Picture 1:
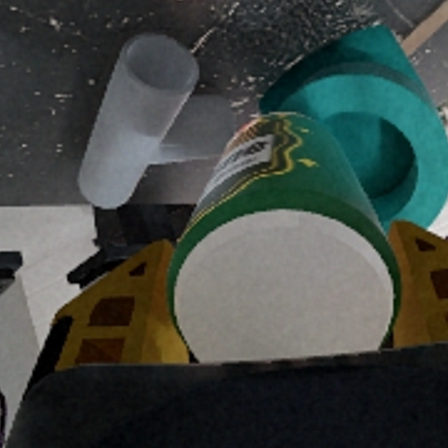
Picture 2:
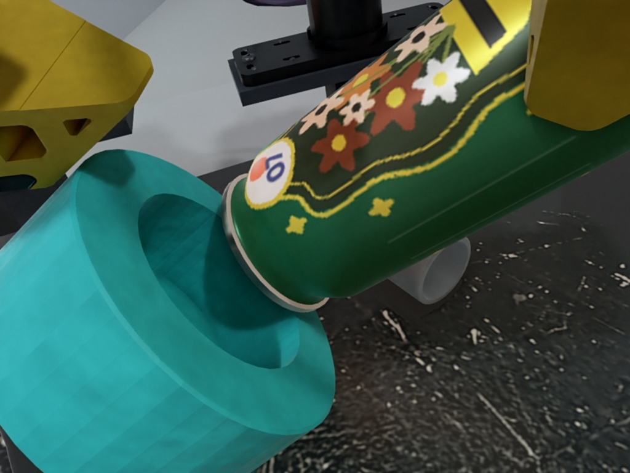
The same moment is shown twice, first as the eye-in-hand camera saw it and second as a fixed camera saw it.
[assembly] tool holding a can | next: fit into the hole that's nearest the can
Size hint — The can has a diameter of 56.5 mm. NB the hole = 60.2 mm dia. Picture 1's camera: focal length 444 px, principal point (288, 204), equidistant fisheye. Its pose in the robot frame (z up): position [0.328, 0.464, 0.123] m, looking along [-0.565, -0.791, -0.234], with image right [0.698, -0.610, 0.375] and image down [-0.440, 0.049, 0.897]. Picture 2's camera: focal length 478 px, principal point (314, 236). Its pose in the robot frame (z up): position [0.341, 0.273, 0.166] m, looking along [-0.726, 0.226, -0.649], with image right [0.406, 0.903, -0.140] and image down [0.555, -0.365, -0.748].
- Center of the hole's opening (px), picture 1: (354, 172)
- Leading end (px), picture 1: (283, 166)
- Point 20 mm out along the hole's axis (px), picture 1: (351, 190)
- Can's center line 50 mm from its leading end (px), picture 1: (283, 205)
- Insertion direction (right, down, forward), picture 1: [0.22, -0.45, 0.87]
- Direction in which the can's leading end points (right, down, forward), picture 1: [-0.01, -0.36, 0.93]
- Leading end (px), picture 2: (278, 242)
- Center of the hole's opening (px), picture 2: (227, 275)
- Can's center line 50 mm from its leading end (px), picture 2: (398, 164)
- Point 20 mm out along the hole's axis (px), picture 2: (278, 231)
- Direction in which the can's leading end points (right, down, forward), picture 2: [-0.75, 0.47, 0.46]
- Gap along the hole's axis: 7.0 mm
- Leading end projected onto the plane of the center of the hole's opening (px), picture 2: (264, 254)
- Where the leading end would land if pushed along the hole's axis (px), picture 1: (287, 161)
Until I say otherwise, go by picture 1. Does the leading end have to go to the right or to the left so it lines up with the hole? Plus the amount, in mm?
Right, 32.2 mm
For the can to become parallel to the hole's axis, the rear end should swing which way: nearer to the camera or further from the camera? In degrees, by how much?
Further, 10°
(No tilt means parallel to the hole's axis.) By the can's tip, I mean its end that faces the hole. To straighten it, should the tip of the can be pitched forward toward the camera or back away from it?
The tip should be pitched forward toward the camera.
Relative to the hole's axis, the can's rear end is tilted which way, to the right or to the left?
Right
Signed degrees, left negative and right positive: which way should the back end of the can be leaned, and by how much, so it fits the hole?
-10°
